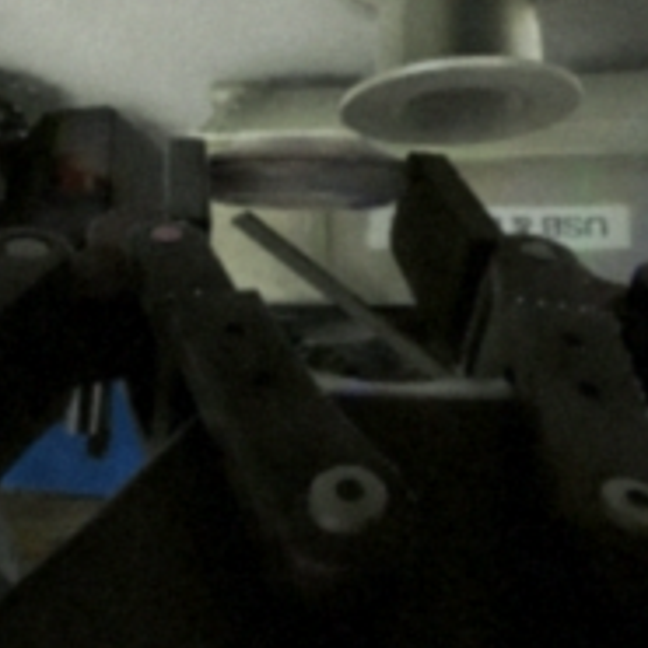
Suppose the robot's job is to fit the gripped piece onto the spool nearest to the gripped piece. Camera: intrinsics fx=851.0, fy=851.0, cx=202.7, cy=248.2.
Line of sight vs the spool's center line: 70°
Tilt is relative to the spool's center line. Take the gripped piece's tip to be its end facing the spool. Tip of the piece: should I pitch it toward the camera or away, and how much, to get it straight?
Away, 9°
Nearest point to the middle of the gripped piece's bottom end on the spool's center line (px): (456, 140)
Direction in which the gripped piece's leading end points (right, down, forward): [0.03, -1.00, 0.04]
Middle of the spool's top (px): (456, 112)
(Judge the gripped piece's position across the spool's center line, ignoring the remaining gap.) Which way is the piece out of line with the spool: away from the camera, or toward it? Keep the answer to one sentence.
It is out of line away from the camera.
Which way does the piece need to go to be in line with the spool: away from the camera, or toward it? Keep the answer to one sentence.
It needs to go toward the camera.
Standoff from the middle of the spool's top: 6 mm
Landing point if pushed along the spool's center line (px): (303, 119)
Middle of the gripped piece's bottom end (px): (302, 146)
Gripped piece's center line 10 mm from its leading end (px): (300, 196)
